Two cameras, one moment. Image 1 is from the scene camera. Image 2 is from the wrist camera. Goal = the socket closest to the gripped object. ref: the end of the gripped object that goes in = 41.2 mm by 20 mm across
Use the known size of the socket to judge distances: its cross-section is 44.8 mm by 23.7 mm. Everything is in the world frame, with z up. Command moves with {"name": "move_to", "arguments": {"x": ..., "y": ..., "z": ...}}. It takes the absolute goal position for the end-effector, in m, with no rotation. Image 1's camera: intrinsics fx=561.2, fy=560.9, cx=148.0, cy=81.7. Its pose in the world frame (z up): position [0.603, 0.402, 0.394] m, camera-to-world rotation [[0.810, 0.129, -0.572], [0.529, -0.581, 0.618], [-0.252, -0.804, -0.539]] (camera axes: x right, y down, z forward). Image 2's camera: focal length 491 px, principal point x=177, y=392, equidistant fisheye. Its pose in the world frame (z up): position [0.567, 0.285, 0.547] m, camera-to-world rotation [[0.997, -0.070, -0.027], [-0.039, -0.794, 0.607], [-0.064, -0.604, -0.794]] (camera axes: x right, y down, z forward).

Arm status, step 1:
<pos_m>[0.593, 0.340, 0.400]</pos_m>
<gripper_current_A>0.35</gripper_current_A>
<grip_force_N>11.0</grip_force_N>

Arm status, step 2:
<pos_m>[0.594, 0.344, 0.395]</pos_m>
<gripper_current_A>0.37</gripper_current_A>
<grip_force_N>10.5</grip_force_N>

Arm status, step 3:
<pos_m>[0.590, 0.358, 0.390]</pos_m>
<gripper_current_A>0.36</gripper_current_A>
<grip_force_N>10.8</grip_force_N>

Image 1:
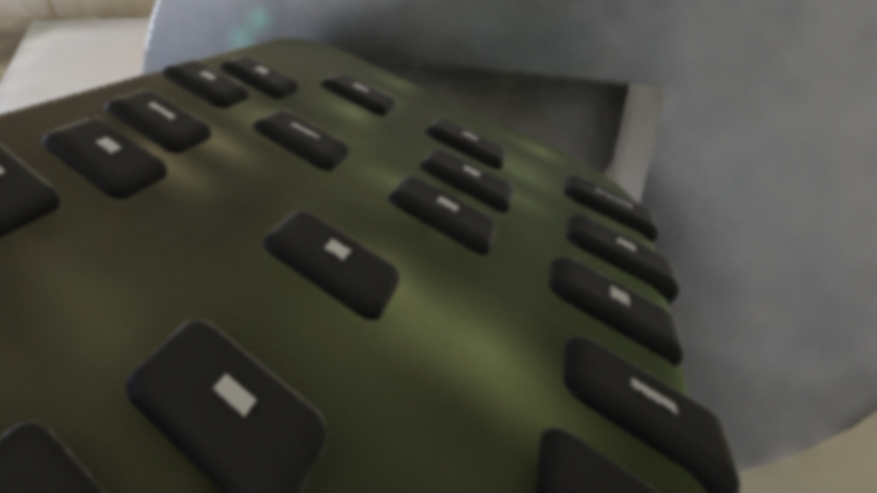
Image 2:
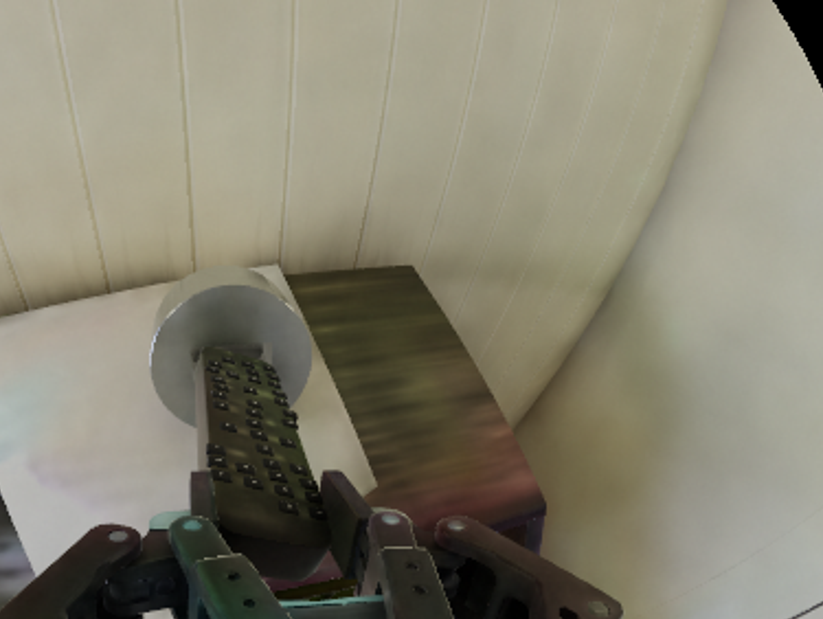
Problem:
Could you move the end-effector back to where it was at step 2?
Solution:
{"name": "move_to", "arguments": {"x": 0.594, "y": 0.344, "z": 0.395}}
